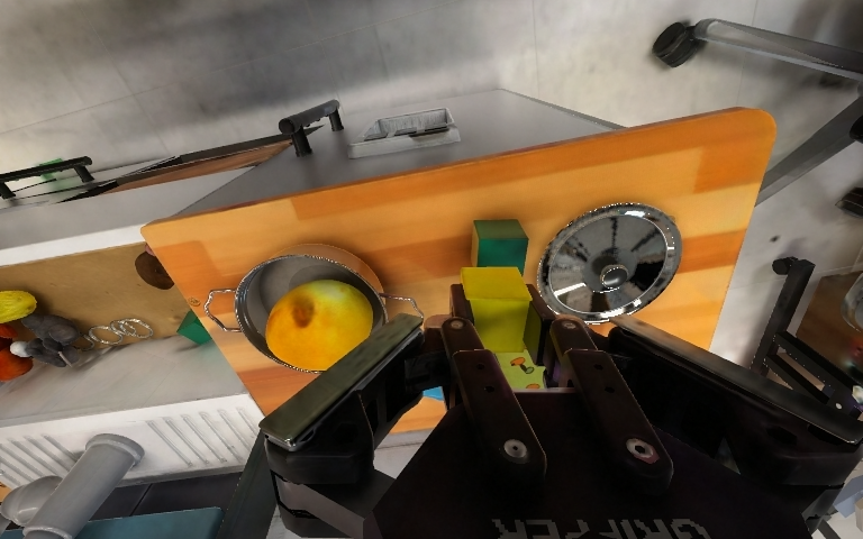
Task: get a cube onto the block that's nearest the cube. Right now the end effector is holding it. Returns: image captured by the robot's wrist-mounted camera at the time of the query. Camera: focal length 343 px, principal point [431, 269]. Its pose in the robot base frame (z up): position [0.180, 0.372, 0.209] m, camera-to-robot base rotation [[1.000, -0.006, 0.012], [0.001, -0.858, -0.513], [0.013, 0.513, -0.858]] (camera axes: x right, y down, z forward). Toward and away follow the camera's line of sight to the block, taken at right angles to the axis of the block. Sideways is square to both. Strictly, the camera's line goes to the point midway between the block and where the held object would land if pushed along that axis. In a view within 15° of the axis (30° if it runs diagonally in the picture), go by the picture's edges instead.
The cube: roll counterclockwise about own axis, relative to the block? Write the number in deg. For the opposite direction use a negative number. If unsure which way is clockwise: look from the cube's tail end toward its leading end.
0
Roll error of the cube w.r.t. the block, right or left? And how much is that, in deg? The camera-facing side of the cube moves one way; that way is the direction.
0°
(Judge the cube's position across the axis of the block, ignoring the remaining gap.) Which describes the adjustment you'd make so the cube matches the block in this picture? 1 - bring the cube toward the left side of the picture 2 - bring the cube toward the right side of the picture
2
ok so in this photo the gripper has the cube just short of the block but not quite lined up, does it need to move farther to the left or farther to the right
farther to the right
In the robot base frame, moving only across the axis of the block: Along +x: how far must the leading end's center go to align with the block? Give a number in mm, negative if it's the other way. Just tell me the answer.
13.6
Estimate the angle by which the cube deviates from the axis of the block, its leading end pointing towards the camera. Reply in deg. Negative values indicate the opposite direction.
-1
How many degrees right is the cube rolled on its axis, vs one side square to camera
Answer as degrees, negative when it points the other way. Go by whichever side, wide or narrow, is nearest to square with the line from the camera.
17
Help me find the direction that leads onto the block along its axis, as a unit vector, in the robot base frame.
[0.00, 0.00, -1.00]
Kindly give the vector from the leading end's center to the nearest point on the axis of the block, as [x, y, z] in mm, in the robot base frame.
[13.6, 0.8, 0.0]
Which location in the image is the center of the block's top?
[501, 261]
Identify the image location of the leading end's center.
[486, 292]
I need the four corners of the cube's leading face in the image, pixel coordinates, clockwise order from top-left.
[460, 266], [517, 266], [510, 316], [458, 316]
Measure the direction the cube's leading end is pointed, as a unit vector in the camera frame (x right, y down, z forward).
[-0.01, -0.49, 0.87]
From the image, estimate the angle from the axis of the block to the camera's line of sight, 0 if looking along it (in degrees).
32
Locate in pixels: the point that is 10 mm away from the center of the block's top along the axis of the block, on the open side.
[504, 269]
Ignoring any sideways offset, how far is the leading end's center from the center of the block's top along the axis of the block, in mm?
31.5 mm
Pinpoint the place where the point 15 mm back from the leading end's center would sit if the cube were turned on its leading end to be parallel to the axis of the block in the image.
[491, 310]
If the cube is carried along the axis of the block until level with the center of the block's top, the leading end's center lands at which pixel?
[478, 262]
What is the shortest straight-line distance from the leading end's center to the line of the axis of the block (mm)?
13.6
